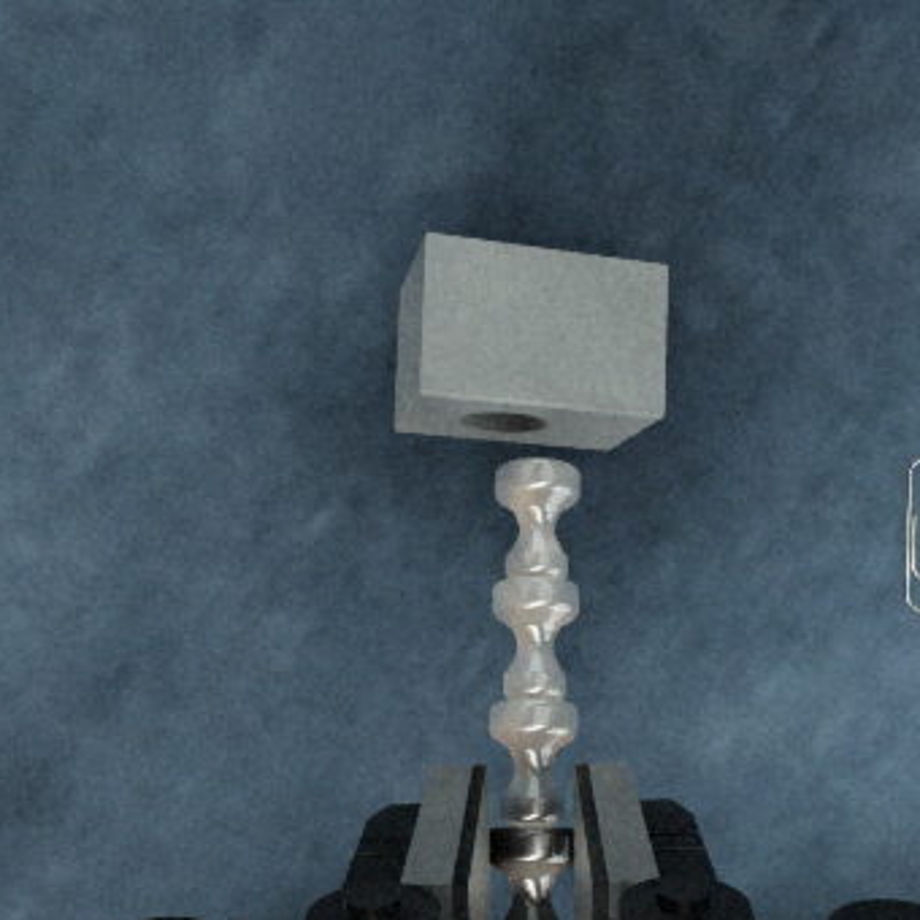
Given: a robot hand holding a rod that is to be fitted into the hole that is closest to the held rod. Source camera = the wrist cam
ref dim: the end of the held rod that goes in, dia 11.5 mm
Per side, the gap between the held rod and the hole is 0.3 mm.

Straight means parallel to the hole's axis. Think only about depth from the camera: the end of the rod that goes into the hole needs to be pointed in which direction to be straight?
Toward the camera

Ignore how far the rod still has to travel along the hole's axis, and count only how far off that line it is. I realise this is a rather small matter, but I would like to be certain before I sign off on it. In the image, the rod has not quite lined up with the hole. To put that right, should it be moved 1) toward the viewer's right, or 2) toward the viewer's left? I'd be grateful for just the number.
2

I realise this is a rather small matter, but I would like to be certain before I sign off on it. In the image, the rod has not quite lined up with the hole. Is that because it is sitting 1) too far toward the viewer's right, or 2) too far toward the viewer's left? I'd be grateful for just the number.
1
